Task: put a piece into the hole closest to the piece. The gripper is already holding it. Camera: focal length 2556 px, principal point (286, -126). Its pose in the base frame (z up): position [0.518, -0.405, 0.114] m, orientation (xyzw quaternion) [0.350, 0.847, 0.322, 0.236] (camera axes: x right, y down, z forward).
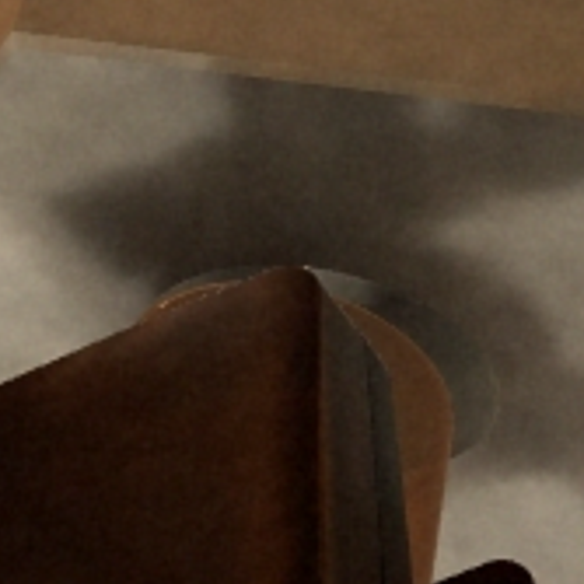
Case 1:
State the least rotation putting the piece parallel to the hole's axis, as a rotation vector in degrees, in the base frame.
[-4, 4, 0]

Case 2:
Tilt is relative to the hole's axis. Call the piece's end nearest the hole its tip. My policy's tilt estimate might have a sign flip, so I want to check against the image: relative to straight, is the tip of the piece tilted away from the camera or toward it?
The tip is tilted away from the camera.

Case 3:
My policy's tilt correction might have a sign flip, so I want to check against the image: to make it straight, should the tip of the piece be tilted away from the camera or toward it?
The tip should be tilted toward the camera.

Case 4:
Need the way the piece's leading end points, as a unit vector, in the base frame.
[0.07, 0.08, -0.99]

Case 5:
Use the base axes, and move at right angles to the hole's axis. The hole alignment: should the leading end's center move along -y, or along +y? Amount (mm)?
+y, 2.2 mm

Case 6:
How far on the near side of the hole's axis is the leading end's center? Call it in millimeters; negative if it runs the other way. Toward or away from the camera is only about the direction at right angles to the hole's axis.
1.7

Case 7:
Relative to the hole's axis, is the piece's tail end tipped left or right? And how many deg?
Left, 1°
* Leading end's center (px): (286, 386)
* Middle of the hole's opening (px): (318, 373)
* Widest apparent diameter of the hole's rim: 369 px
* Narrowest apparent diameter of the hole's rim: 196 px
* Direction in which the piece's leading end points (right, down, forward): [0.18, -0.63, 0.75]
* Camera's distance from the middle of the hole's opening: 14.2 cm
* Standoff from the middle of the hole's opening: 2.3 mm
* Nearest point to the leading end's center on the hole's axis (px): (311, 408)
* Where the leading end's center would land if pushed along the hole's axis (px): (293, 350)
